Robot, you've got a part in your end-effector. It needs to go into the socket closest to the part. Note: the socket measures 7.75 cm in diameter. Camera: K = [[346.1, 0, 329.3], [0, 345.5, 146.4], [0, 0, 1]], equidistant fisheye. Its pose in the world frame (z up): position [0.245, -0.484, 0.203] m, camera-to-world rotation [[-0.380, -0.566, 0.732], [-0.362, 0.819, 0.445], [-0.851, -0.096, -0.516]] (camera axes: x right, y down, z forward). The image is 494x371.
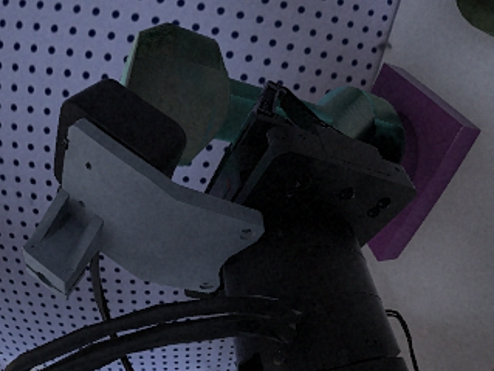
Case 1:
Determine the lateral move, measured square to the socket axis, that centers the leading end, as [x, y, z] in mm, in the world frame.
[-3.0, 5.7, 0.0]
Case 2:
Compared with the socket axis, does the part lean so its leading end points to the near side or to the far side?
Far side
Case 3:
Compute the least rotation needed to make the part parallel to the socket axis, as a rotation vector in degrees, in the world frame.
[-9, 5, 0]
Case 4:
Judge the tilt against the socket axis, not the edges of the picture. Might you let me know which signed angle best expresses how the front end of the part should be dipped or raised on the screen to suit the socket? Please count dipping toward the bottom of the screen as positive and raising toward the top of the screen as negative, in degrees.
-5°
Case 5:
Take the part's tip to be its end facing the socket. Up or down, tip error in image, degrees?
Down 5°
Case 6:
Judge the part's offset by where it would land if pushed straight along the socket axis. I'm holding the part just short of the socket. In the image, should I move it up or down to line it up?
down
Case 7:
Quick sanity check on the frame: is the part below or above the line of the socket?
Above
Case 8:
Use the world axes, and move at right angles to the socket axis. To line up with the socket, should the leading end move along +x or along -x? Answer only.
-x
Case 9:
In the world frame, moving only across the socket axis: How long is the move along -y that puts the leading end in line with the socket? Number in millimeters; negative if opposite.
-6
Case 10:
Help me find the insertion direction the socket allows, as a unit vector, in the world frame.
[0.00, 0.00, -1.00]
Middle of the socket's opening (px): (384, 155)
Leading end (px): (372, 146)
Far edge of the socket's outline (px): (356, 152)
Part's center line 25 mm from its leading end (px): (350, 140)
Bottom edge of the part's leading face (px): (365, 187)
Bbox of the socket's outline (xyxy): [356, 108, 419, 204]
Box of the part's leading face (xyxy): [344, 106, 406, 188]
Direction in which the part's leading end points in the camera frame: [0.75, 0.17, 0.64]
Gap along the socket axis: 13 mm
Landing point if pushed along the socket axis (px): (385, 148)
